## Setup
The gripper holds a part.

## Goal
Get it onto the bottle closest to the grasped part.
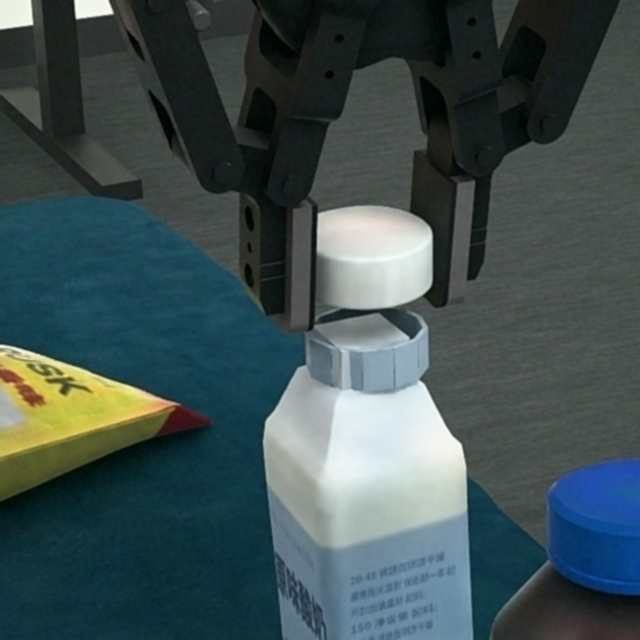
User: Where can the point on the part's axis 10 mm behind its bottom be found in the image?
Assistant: [363, 245]
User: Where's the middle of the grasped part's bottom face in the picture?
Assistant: [363, 280]
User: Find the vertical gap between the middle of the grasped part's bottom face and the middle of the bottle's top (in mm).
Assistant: 12 mm
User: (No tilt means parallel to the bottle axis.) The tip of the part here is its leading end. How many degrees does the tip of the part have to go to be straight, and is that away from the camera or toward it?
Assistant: 3°, toward the camera
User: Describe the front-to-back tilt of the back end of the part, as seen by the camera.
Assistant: Leaning toward the camera
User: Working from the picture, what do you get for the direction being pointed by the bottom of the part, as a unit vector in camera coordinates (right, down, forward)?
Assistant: [0.01, 0.90, 0.43]
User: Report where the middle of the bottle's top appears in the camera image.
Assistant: [365, 327]
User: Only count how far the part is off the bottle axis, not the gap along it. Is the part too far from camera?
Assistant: Yes
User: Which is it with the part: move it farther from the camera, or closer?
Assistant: Move it closer to the camera, 2 mm.
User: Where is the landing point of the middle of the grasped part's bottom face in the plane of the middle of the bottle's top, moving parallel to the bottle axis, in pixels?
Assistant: [364, 324]
